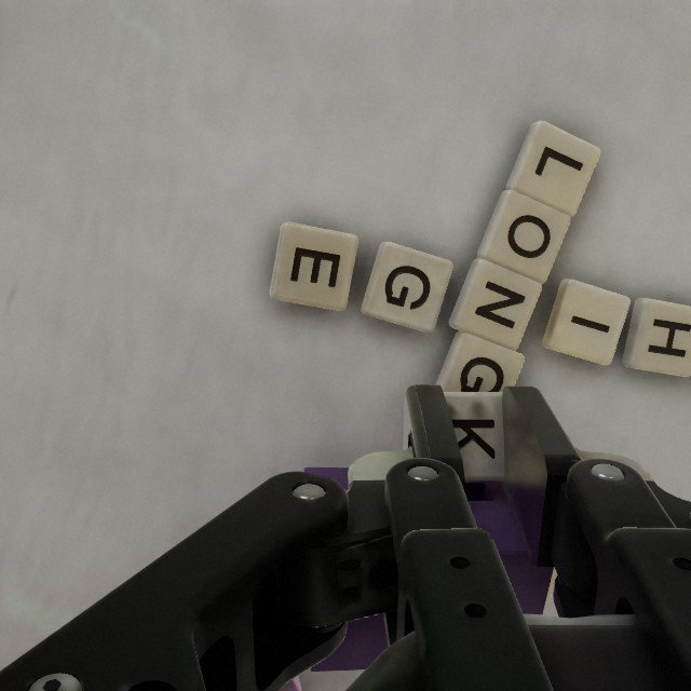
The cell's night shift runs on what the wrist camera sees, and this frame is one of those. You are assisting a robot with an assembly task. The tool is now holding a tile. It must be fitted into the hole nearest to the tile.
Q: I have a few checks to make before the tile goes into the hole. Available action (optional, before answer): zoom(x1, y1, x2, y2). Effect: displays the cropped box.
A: zoom(360, 310, 630, 580)
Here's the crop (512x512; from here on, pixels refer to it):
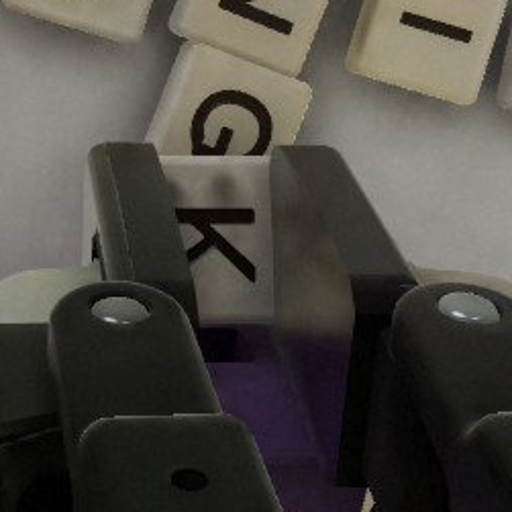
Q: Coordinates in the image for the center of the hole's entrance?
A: [159, 344]
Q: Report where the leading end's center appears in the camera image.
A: [203, 323]
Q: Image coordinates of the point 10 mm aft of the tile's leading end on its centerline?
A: [201, 236]
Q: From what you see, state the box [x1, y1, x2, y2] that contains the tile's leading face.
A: [118, 323, 291, 324]
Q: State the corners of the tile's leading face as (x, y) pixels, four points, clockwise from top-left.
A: [118, 323], [283, 323], [291, 324], [121, 324]
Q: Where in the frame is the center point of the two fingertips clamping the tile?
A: [202, 224]
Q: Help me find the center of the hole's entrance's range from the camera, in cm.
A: 17.4 cm
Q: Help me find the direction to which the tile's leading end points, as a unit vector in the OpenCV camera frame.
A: [0.00, 0.99, -0.15]
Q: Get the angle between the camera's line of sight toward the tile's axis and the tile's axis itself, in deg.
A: 88.7
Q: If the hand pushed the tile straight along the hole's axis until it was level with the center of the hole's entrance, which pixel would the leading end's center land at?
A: [198, 350]
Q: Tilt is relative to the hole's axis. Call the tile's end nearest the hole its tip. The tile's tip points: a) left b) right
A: b
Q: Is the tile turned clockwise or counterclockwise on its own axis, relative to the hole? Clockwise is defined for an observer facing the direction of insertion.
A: Clockwise
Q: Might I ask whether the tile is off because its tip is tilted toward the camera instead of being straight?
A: Yes
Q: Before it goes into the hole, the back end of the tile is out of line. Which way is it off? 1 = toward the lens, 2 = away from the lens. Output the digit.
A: 2
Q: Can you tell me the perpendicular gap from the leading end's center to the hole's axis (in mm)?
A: 4.6
